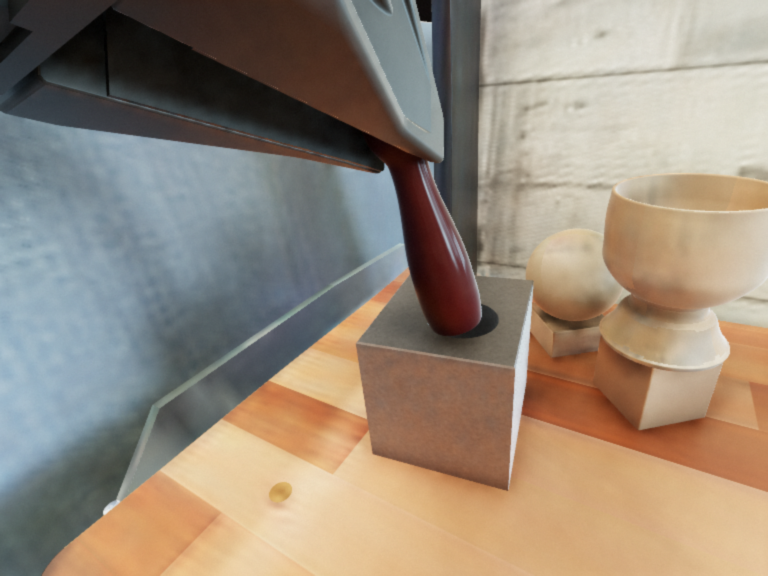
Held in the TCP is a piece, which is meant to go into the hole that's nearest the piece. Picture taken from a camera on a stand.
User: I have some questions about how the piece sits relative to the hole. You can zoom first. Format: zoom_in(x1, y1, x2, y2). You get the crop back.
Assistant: zoom_in(280, 100, 650, 470)
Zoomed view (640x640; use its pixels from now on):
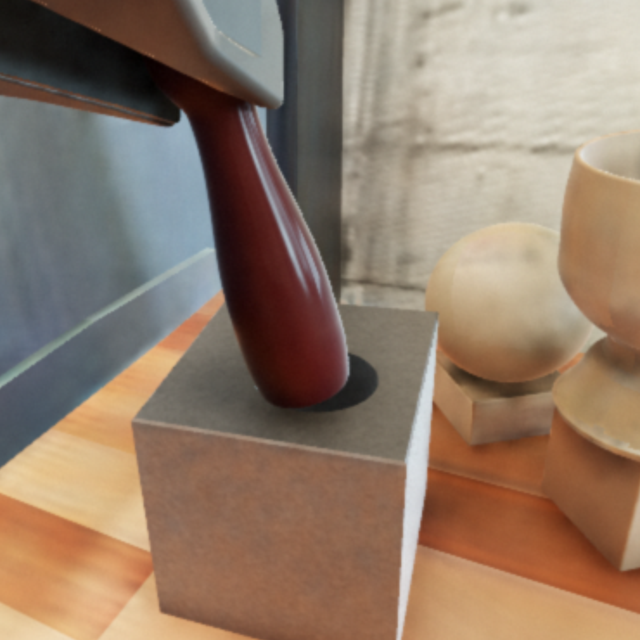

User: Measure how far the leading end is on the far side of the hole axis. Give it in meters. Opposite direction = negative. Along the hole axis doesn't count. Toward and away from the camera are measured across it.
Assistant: -0.0078

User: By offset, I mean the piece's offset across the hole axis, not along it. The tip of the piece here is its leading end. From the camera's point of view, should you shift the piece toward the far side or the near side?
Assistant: The far side

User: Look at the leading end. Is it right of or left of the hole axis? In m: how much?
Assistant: left, 0.0021 m

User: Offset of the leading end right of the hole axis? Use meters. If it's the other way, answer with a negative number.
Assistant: -0.0021

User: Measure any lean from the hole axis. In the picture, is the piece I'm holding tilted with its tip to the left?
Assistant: No

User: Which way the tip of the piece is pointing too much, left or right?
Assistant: It points too much to the right.
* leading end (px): [304, 383]
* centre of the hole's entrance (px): [315, 377]
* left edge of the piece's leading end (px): [260, 391]
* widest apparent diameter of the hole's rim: 124 px
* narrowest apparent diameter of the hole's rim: 64 px
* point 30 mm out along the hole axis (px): [313, 236]
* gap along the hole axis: 0.0036 m
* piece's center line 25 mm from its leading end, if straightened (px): [302, 260]
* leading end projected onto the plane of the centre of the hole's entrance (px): [304, 399]
